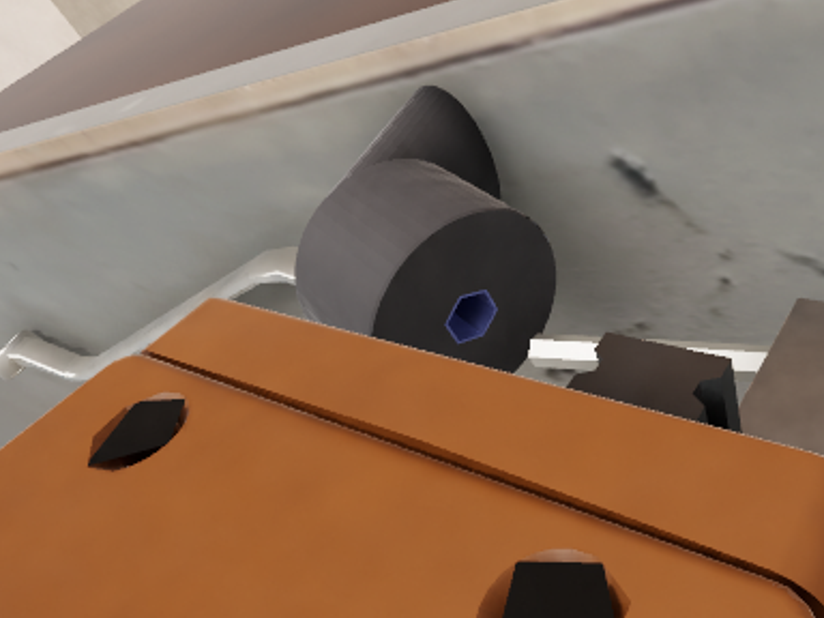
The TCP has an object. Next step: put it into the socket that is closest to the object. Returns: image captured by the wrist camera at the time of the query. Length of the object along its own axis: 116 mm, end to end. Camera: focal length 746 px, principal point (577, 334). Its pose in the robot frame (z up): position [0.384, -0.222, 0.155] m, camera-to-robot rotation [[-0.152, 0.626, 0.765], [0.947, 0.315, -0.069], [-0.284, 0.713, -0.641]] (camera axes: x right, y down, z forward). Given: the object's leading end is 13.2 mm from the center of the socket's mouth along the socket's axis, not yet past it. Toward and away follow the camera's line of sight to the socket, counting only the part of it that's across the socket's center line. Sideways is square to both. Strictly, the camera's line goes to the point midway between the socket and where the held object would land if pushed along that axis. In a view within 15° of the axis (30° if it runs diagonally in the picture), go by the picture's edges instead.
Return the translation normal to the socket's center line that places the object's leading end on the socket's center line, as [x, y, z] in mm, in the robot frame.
[-5.2, -4.7, 4.9]
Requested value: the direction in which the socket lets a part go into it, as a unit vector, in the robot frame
[0.27, -0.82, -0.51]
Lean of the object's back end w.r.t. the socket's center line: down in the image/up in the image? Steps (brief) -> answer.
Leading end at (536, 350)
30 mm back along its center line: (670, 356)
If it were straight, that would be at (636, 422)
The difference has a component of 74.8 px up in the image
At about 5.08 px/mm, that's 74.8 / 5.08 = 14.7 mm
Its back end leans asin(14.7 / 30) = 29° that way, so its leading end points down in the image
So: up
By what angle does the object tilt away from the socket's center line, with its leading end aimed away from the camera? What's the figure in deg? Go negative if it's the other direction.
-7
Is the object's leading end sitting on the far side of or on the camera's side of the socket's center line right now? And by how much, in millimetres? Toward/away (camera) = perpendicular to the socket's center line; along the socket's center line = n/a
8.2 mm to the far side
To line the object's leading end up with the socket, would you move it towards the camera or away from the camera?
towards
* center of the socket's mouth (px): (472, 316)
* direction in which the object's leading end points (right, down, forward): [-0.92, -0.04, 0.39]
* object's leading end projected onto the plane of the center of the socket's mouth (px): (498, 322)
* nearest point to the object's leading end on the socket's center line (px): (509, 344)
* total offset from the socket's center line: 8.6 mm
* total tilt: 30°
